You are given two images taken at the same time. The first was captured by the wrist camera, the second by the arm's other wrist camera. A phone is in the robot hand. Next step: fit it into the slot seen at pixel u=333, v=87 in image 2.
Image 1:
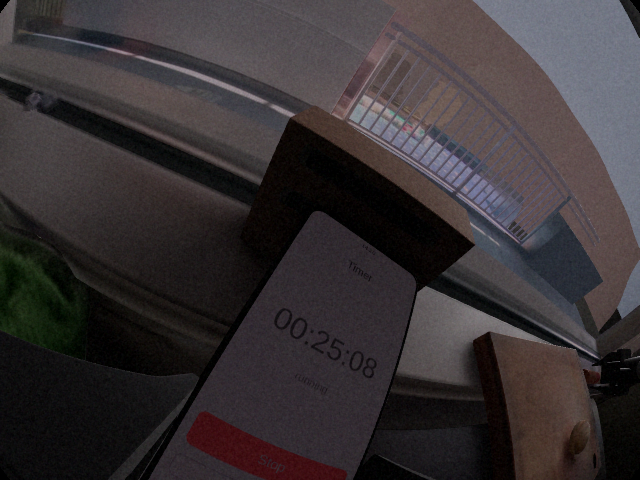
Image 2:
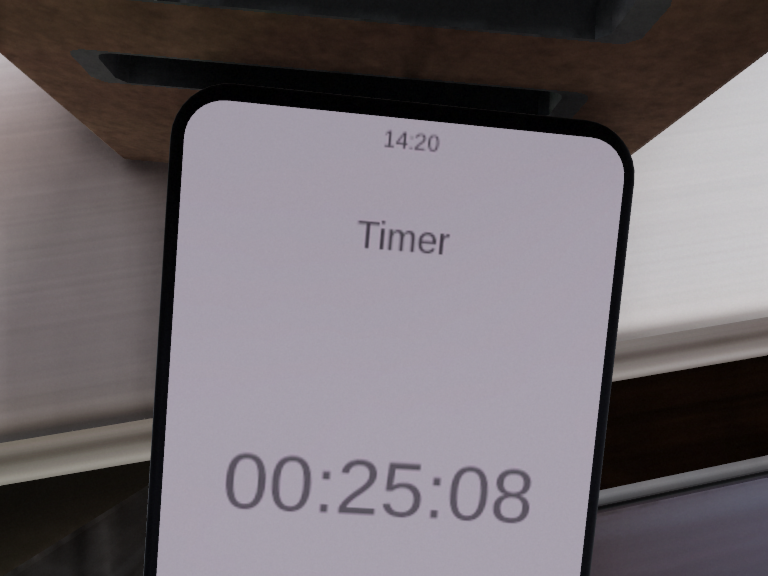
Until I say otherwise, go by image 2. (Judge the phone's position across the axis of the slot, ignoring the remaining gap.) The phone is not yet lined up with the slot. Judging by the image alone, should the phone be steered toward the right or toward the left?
Toward the left
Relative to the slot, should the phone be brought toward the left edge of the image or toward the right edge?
It should be brought toward the left edge.
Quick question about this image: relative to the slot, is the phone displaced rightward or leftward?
It's displaced rightward.
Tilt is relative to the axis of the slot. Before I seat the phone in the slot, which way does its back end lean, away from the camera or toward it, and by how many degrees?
Away from the camera, by 11 degrees.
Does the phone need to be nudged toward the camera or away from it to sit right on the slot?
Away from it
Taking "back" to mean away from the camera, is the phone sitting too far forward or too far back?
too far forward
